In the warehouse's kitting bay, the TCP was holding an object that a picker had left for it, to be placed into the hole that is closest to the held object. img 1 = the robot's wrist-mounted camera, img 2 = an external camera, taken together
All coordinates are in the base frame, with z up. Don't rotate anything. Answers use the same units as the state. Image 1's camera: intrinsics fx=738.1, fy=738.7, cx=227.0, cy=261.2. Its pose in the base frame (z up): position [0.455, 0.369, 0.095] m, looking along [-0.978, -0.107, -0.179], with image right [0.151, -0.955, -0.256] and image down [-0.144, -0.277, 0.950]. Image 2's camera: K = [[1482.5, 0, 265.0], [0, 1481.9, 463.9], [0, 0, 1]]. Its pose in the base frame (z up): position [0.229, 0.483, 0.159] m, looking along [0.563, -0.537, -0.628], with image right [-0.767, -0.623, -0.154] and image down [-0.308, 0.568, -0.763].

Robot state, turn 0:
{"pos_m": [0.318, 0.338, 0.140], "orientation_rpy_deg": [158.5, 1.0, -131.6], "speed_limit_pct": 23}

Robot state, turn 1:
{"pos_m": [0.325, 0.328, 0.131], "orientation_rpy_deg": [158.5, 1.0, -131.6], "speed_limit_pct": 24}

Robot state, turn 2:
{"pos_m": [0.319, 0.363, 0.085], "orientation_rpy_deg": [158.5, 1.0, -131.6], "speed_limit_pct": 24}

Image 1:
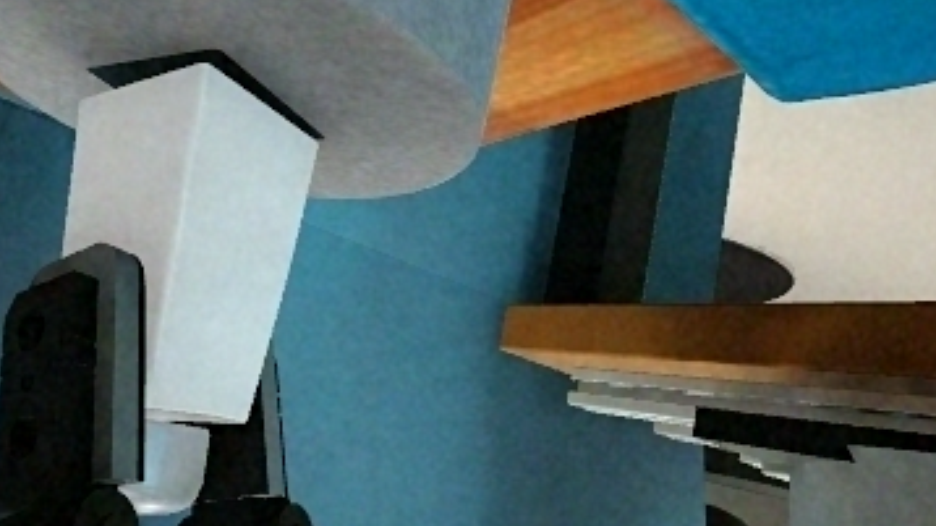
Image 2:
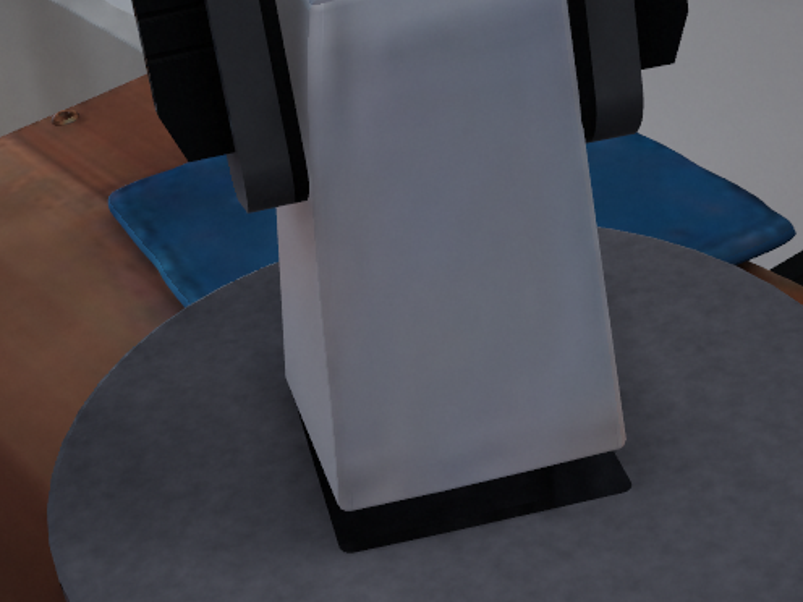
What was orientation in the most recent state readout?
[158.5, 1.0, -131.6]
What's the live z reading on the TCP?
0.085 m
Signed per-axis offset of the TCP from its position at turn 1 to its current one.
[-0.006, 0.035, -0.046]
